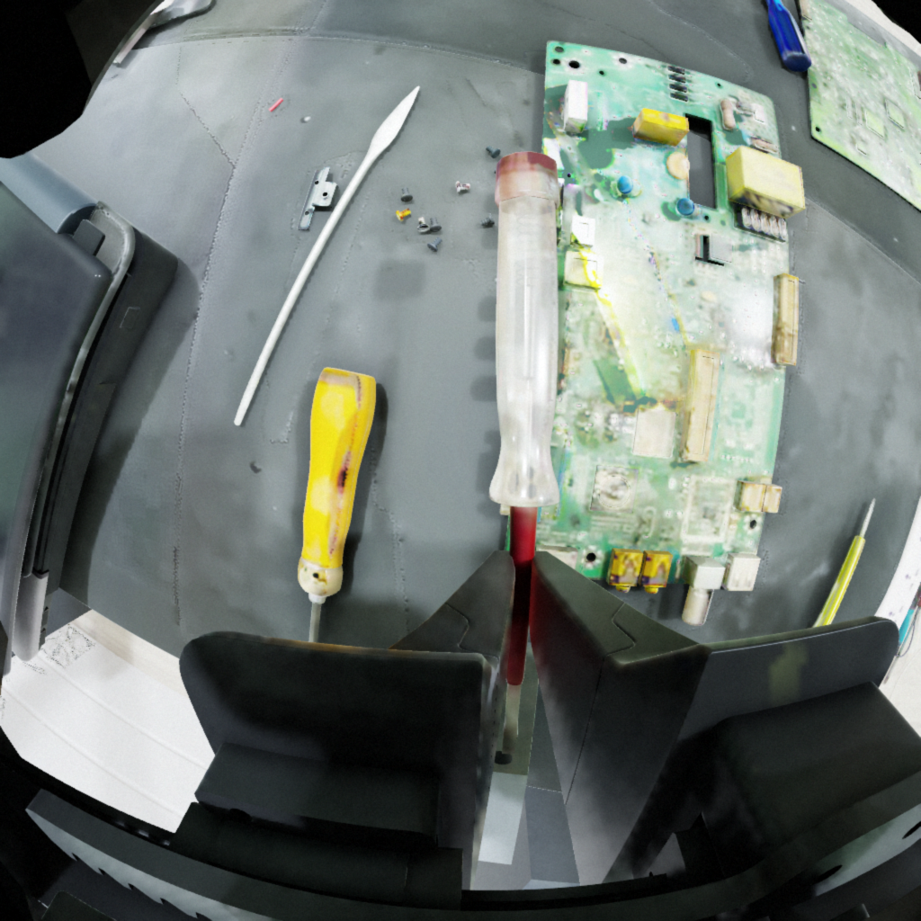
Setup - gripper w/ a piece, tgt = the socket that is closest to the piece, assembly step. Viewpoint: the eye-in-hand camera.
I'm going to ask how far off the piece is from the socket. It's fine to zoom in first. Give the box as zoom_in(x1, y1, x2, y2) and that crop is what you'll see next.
zoom_in(420, 660, 550, 790)
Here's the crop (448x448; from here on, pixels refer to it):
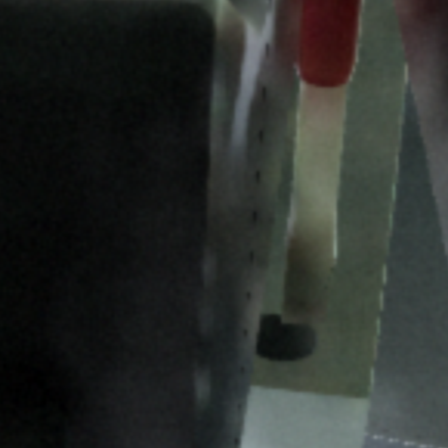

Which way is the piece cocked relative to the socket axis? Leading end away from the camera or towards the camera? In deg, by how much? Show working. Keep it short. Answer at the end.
Leading end at (303, 322)
20 mm back along its center line: (322, 104)
If it were straight, that would be at (327, 117)
The difference has a component of 13.3 px away from the camera
At about 8.14 px/mm, that's 13.3 / 8.14 = 1.6 mm
Its tail end leans asin(1.6 / 20) = 5° that way, so its leading end points towards the camera
So: Towards, 5°

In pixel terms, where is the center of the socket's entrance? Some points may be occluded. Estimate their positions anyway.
(279, 337)

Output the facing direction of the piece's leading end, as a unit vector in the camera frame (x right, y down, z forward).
[-0.03, 1.00, 0.05]

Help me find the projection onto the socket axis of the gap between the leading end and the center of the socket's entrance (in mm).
1.8 mm

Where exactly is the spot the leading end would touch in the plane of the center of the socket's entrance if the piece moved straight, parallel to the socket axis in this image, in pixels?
(301, 338)

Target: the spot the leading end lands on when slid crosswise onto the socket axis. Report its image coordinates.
(281, 320)
